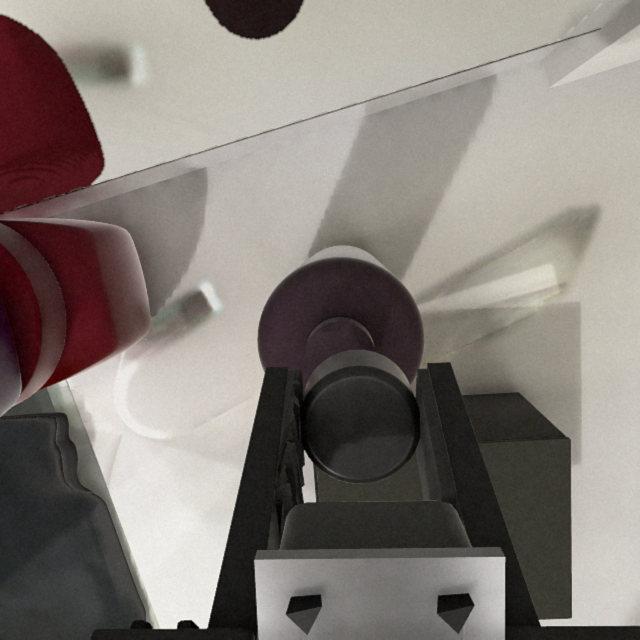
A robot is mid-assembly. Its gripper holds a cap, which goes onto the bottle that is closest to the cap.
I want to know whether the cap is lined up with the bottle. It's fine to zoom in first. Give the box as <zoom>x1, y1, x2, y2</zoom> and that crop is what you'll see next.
<zoom>240, 260, 450, 470</zoom>
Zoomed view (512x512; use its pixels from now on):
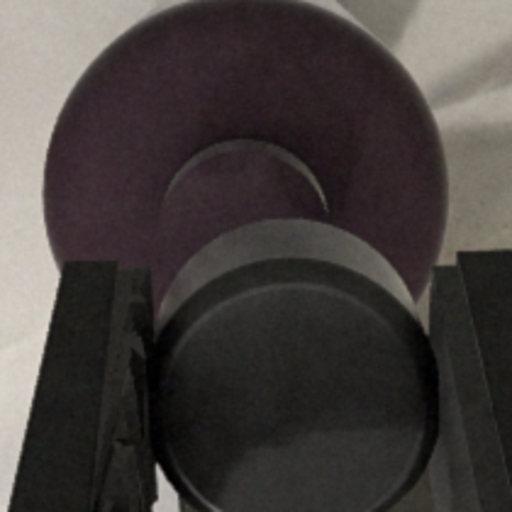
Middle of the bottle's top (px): (243, 236)
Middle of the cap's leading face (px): (287, 347)
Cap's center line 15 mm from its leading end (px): (290, 386)
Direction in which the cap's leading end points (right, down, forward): [0.04, -0.16, 0.99]
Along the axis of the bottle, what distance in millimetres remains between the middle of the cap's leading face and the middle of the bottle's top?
Unclear when looking along the axis: about 15 to 37 mm. A side view would settle it.
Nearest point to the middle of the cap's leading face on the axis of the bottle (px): (241, 291)
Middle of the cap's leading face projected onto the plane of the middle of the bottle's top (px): (282, 285)
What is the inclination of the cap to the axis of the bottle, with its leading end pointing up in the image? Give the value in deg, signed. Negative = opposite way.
0
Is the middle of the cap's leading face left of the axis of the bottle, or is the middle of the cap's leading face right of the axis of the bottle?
Right
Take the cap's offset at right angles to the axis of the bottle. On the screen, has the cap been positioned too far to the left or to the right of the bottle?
It has been positioned too far to the right.
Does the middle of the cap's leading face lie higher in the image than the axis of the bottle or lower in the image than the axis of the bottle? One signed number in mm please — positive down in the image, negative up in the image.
7.4
